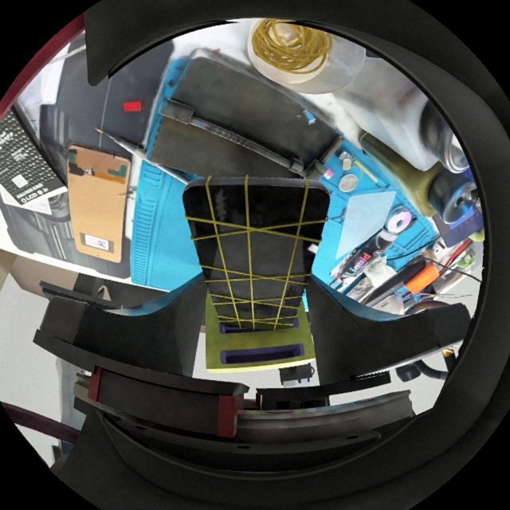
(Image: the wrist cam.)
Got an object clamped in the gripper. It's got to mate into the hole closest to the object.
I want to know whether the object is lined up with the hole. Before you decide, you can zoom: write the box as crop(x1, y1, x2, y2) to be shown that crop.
crop(190, 150, 410, 370)
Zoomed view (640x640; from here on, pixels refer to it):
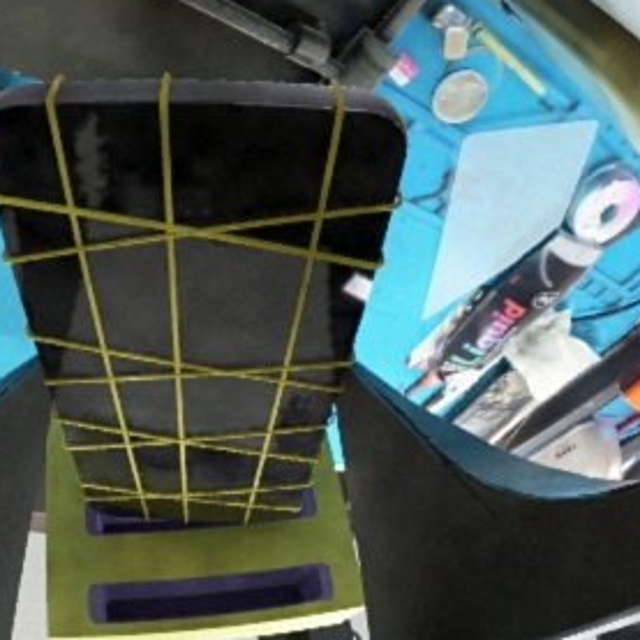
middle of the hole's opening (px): (203, 510)
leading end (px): (193, 512)
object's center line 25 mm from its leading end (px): (193, 483)

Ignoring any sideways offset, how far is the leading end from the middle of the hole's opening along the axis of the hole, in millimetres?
Unclear at this size: roughly 0 to 7 mm. A closer look would help.
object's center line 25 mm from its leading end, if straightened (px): (199, 487)
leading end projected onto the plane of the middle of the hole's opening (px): (192, 514)

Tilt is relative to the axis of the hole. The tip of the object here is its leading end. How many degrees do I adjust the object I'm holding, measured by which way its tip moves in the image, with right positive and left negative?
-5°

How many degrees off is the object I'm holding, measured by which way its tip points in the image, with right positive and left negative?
5°

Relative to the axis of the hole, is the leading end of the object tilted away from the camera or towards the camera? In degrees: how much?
2 deg towards

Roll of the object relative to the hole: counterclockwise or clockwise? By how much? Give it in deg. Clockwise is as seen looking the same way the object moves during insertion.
9 deg clockwise

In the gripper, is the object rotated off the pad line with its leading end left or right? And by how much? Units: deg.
0 deg

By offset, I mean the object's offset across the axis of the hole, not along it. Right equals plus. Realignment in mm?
3 mm
